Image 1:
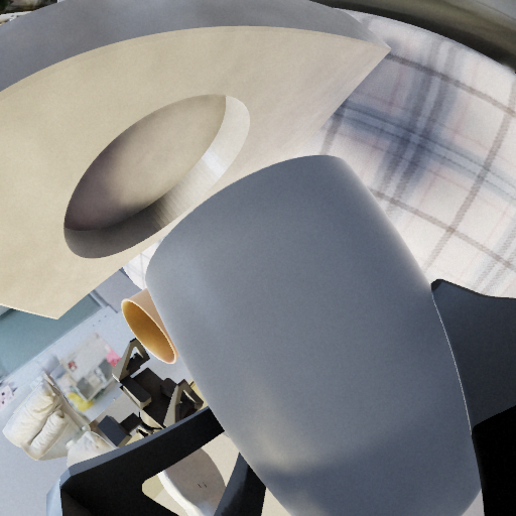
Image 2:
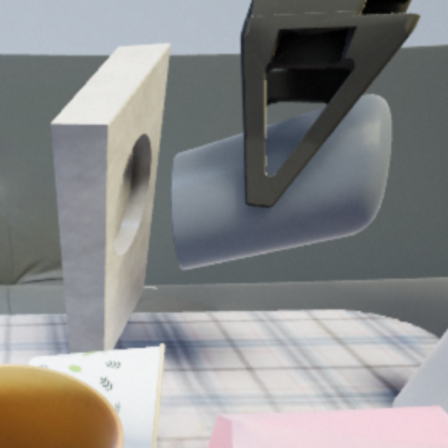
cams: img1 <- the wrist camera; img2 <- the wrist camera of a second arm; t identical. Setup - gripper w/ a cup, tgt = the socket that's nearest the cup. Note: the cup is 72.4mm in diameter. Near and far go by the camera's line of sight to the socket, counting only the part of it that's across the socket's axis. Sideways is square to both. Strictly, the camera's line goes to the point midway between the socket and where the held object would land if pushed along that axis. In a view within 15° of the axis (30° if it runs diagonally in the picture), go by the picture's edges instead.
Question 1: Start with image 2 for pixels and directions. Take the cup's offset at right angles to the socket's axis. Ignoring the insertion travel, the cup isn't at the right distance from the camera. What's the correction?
Bring it closer to the camera.
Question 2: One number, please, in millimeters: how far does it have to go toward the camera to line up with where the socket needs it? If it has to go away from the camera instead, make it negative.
+9.4 mm
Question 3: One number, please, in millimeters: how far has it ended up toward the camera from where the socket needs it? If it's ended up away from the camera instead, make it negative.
-9.4 mm
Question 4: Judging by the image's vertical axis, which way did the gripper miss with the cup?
Down
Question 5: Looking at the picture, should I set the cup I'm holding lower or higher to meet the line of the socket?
higher
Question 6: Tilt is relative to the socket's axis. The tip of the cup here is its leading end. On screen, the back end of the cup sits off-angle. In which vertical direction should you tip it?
Down
